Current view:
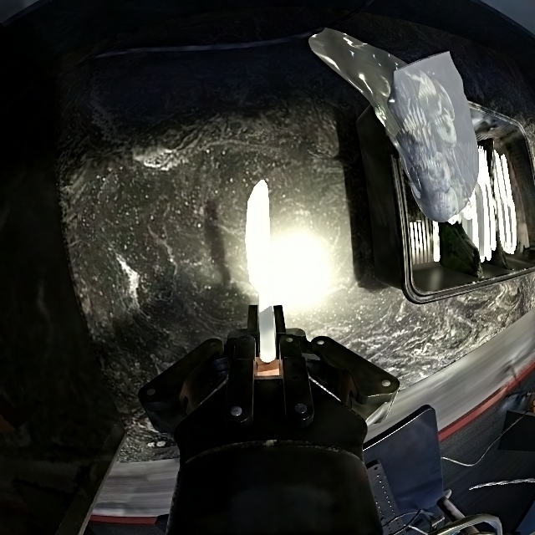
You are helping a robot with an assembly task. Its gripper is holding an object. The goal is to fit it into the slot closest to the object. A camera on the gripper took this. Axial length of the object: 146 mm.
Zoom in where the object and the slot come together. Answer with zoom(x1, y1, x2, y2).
zoom(230, 310, 330, 410)
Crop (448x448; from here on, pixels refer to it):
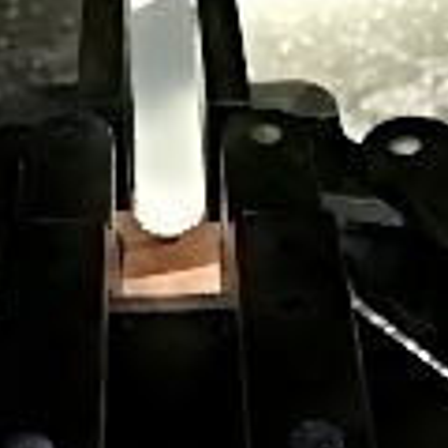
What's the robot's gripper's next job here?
Move the object 5.7 mm left and 3.5 mm to the far side. Then slide it straight in.
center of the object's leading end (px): (173,231)
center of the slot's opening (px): (144,244)
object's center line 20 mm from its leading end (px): (167,152)
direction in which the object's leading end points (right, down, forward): [0.06, 0.90, 0.42]
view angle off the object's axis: 45°
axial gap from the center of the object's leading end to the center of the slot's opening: 6.4 mm
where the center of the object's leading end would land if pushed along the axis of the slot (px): (175,254)
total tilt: 0°
